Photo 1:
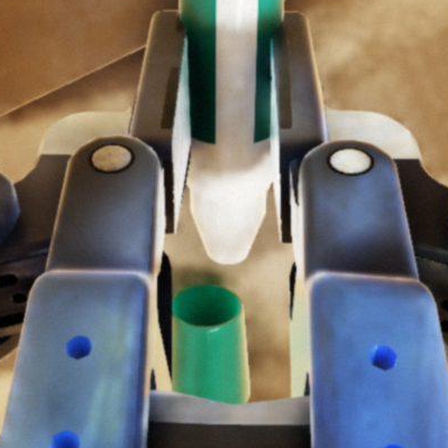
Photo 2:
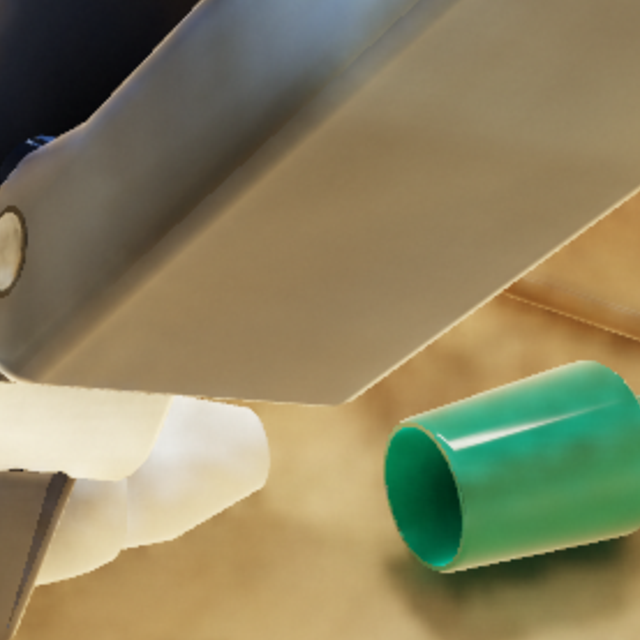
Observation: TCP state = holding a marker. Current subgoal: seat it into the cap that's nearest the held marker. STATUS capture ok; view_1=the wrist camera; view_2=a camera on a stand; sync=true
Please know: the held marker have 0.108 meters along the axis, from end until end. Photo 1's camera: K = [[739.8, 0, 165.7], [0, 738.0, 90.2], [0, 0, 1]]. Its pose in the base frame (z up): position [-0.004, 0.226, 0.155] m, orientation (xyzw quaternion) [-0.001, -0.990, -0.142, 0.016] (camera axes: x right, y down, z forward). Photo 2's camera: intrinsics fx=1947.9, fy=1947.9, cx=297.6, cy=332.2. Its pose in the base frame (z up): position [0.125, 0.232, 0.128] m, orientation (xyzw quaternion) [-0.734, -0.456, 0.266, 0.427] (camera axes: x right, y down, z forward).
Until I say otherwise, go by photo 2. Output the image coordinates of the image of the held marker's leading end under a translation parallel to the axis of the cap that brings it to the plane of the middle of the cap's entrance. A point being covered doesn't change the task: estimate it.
(408, 409)
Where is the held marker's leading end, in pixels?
(250, 448)
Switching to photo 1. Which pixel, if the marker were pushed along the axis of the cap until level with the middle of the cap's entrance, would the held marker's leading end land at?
(228, 328)
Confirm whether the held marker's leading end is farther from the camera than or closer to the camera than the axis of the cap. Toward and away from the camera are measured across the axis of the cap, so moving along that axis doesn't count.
closer
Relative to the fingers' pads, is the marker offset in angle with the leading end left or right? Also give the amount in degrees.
0°
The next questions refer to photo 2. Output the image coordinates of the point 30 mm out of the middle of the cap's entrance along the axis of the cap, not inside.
(155, 569)
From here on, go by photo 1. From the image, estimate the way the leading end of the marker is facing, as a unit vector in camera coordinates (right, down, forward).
[0.02, 0.92, 0.39]
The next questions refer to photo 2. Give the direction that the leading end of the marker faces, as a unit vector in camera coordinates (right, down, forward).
[0.88, -0.13, 0.46]
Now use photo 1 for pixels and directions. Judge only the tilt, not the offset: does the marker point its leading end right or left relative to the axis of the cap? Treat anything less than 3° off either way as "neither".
neither
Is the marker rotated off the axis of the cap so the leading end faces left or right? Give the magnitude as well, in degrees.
1° left
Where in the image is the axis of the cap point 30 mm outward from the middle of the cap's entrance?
(202, 180)
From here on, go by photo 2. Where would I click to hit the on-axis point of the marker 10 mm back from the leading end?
(157, 464)
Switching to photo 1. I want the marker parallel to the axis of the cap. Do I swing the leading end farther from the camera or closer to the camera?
closer
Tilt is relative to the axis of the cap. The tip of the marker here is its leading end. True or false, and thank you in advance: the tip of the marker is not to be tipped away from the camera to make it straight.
True
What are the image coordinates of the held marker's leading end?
(227, 252)
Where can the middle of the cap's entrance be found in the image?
(205, 305)
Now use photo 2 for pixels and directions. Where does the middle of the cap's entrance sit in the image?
(422, 496)
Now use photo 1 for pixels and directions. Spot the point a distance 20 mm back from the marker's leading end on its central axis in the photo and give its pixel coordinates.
(228, 163)
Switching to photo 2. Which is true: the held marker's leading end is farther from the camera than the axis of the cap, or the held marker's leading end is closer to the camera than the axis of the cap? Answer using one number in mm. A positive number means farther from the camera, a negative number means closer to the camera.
-2
